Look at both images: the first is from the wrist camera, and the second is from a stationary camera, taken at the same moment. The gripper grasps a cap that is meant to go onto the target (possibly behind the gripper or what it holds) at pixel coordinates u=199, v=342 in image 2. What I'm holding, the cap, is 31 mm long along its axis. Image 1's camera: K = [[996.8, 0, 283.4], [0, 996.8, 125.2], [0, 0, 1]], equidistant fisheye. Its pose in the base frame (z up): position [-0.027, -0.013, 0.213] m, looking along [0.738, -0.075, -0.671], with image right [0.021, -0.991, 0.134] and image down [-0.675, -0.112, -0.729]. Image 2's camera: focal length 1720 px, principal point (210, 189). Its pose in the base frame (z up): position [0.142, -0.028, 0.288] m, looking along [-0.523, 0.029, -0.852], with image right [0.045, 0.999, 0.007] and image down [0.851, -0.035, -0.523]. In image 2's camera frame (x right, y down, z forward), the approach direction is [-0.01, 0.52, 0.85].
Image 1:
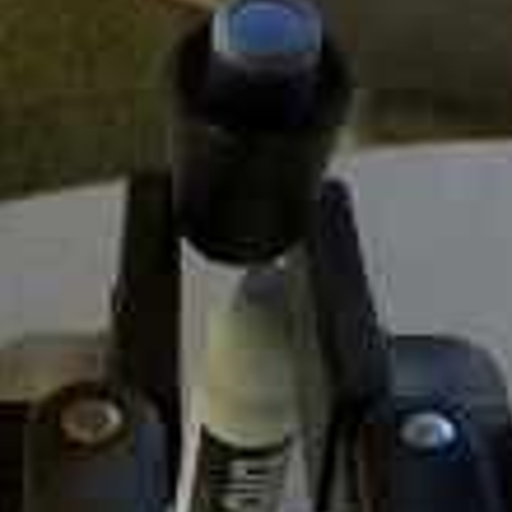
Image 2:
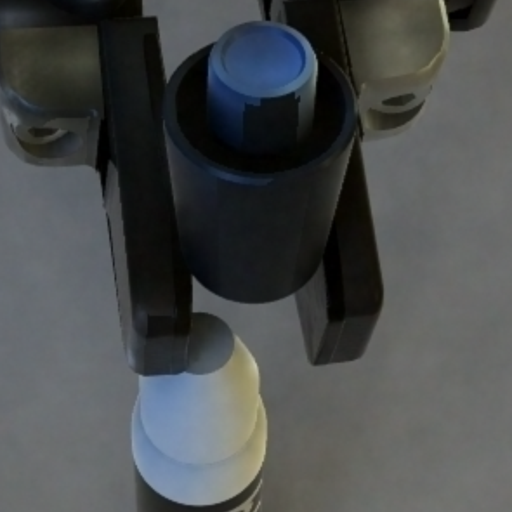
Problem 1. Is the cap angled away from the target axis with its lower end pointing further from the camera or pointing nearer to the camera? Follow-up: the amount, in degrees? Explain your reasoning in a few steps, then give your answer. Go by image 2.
Lower end at (252, 246)
30 mm back along its center line: (262, 61)
If it were straight, that would be at (261, 86)
The difference has a component of 26.0 px further from the camera
At about 8.76 px/mm, that's 26.0 / 8.76 = 3.0 mm
Its rear end leans asin(3.0 / 30) = 6° that way, so its lower end points nearer to the camera
Answer: Nearer, 6°

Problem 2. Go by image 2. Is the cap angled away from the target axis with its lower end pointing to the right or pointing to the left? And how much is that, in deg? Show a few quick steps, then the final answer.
Lower end at (252, 246)
30 mm back along its center line: (262, 61)
If it were straight, that would be at (261, 86)
The difference has a component of 1.5 px to the right
At about 10.74 px/mm, that's 1.5 / 10.74 = 0.1 mm
Its rear end leans asin(0.1 / 30) = 0° that way
Answer: 0°

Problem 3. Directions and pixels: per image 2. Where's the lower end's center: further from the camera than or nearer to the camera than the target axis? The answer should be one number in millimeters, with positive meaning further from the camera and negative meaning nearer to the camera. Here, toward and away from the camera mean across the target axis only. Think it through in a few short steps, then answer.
Image 2: lower end at (252, 246), target at (199, 342)
Image 1: lower end at (240, 214), target at (272, 285)
Let g be the gap along the axis, d the offset away from image 2's camera, and s the offset to the right in image 2
s ≈ 5.5 mm
In image 2 it looks 10.3 mm out along the axis: 0.45 g + 0.89 d - 0.03 s = 10.3
In image 1 it looks 7.3 mm out along the axis: 0.63 g - 0.78 d - 0.04 s = 7.3
Solving: g = 16.3 mm, d = 3.5 mm
Answer: 3.5
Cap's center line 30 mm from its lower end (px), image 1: (268, 24)
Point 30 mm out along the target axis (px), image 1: (307, 117)
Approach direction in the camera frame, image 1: [-0.13, 0.73, 0.67]
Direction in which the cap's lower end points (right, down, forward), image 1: [-0.12, 0.66, 0.74]
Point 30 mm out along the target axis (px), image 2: (200, 208)
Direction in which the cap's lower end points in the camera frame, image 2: [-0.01, 0.60, 0.80]
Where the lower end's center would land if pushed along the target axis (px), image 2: (248, 317)
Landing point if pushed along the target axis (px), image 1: (227, 300)
